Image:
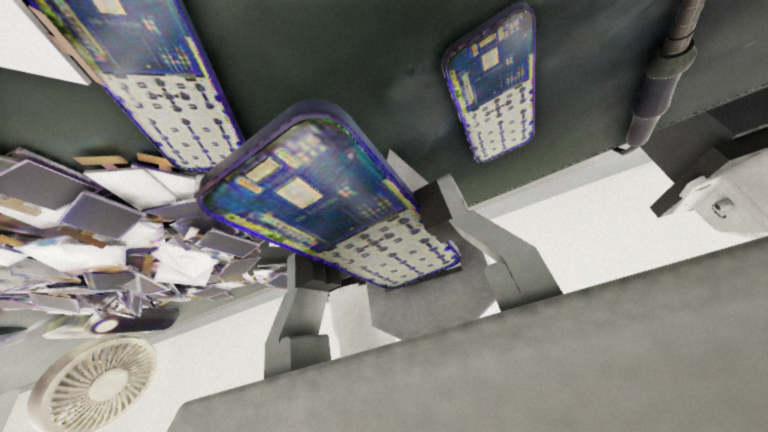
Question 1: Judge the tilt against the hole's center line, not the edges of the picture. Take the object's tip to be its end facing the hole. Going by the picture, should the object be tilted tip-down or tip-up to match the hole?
tip-up

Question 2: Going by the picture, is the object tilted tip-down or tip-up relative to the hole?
tip-down

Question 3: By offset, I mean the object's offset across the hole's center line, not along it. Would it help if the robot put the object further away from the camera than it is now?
Yes

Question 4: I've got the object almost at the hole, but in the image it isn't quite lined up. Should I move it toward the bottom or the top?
bottom

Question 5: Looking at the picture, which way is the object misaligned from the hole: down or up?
Up

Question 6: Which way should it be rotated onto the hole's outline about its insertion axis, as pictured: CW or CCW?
CW

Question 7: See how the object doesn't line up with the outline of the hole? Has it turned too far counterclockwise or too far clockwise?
counterclockwise

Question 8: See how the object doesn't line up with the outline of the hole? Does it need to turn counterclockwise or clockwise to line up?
clockwise

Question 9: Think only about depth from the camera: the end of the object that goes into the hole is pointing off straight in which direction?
Toward the camera
